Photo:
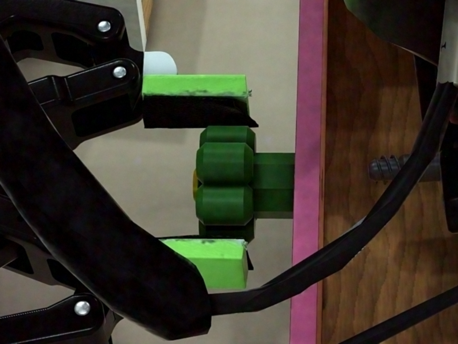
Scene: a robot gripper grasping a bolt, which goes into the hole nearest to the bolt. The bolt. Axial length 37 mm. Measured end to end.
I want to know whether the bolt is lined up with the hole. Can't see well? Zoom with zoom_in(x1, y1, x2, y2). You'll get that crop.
zoom_in(290, 60, 450, 220)
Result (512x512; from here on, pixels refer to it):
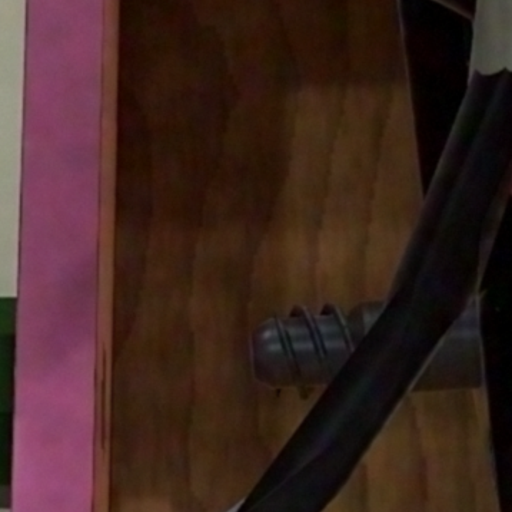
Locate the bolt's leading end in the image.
(251, 355)
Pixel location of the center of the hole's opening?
(103, 402)
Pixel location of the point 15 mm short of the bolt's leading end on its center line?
(397, 346)
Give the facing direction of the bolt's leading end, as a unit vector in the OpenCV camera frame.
[-1.00, 0.06, 0.03]
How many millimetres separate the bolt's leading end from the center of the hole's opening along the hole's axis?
15 mm
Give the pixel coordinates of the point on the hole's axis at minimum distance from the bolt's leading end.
(251, 403)
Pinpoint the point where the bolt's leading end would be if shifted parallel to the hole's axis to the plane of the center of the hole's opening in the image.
(104, 354)
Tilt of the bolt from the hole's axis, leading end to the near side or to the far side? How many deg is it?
3° to the near side
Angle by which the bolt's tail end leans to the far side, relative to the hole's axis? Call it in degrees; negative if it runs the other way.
3
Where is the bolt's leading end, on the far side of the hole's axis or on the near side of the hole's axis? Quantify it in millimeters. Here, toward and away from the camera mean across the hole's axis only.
Can't tell exactly from this view: somewhere between 0 mm and 22 mm to the far side. A closer look or another angle would help.
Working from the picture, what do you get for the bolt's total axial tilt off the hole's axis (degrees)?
5
